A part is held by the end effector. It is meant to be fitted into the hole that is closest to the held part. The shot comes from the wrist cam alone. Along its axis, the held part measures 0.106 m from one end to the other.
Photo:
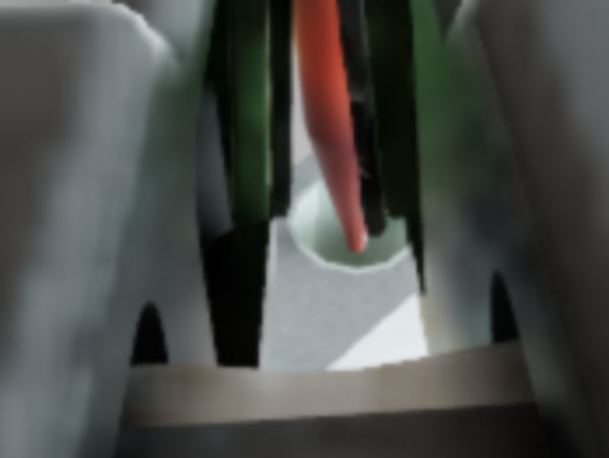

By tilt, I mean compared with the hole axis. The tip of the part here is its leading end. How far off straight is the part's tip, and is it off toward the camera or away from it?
4°, away from the camera
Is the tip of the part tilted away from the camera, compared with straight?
Yes
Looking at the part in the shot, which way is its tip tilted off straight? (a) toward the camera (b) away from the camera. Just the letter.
b
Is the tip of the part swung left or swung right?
It's swung right.
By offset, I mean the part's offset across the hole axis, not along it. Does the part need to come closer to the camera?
No.
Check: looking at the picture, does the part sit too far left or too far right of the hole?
Too far right
